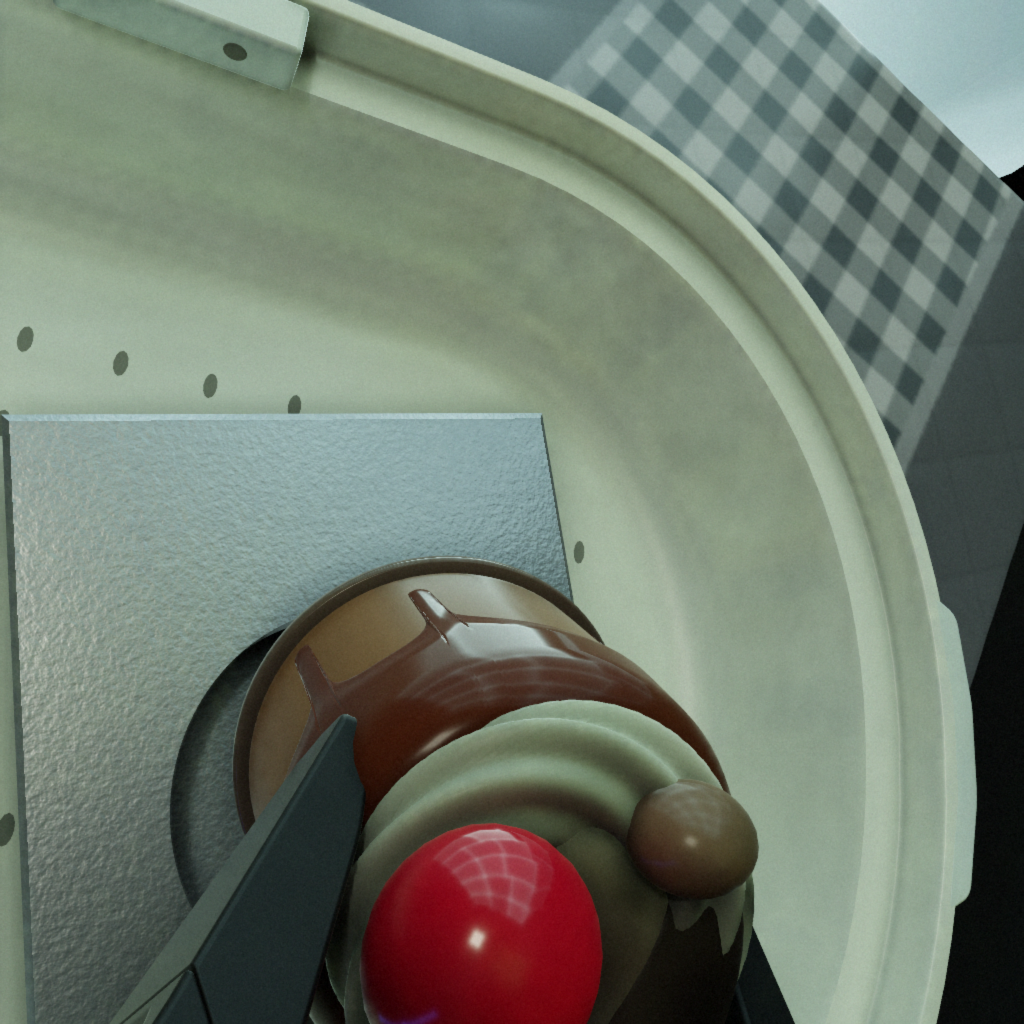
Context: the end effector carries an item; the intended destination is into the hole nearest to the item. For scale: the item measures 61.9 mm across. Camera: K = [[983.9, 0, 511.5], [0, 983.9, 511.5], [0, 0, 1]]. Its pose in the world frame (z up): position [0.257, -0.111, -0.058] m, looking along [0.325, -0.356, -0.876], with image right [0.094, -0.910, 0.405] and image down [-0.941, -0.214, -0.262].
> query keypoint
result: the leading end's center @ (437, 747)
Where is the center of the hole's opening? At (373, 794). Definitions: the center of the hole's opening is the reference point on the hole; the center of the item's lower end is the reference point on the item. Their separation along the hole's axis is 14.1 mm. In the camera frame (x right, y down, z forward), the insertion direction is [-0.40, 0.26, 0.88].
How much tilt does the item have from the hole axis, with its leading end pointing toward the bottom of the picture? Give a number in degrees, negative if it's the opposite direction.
-22
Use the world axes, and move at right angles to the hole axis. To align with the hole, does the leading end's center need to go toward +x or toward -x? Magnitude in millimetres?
-x, 7.6 mm
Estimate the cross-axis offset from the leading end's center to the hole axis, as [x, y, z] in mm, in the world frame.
[-7.6, 5.3, 0.0]
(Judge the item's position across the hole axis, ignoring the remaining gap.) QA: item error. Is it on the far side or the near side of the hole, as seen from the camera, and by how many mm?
Far side, 6.7 mm
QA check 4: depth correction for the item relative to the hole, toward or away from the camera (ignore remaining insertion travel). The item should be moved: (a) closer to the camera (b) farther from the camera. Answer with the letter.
a
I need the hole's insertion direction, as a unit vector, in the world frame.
[0.00, 0.00, -1.00]
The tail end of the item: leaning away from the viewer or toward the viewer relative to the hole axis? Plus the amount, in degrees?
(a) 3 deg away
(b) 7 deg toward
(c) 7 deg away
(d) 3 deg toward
b
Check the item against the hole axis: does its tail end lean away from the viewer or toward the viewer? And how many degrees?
Toward, 7 deg
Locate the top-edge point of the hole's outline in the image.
(361, 603)
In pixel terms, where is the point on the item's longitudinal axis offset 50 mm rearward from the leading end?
(545, 908)
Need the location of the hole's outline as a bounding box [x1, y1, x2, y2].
[171, 606, 545, 1006]
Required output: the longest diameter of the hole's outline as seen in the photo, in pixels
405 px
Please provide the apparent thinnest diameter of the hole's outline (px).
371 px
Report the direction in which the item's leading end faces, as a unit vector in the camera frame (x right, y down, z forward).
[-0.31, -0.13, 0.94]
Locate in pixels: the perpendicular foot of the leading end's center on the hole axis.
(398, 793)
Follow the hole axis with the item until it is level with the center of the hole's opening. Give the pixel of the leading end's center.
(409, 751)
